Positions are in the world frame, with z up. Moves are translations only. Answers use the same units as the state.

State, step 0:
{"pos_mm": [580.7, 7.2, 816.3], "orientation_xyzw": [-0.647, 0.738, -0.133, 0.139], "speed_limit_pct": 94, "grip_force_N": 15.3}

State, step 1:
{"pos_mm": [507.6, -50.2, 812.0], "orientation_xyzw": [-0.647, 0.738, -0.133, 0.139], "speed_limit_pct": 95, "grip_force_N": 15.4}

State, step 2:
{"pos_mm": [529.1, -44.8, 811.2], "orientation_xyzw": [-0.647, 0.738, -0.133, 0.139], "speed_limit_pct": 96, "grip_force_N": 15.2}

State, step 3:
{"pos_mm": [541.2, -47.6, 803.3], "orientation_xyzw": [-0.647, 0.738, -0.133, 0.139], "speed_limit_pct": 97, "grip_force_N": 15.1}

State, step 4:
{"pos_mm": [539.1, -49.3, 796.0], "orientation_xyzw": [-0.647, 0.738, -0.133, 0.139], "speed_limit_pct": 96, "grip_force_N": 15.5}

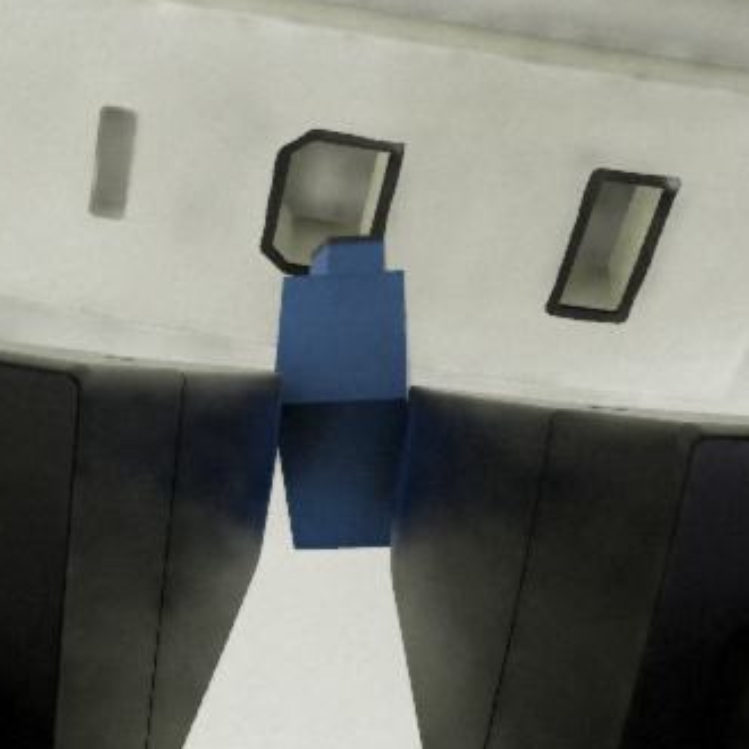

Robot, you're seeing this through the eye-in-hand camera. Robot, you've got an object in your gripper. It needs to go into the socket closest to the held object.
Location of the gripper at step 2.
[529.1, -44.8, 811.2]
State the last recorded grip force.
15.5 N
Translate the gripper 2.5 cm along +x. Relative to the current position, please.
[25.0, 0.0, 0.0]
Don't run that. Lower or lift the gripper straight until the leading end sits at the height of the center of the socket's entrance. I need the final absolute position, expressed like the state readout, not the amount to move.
[539.1, -49.3, 772.3]
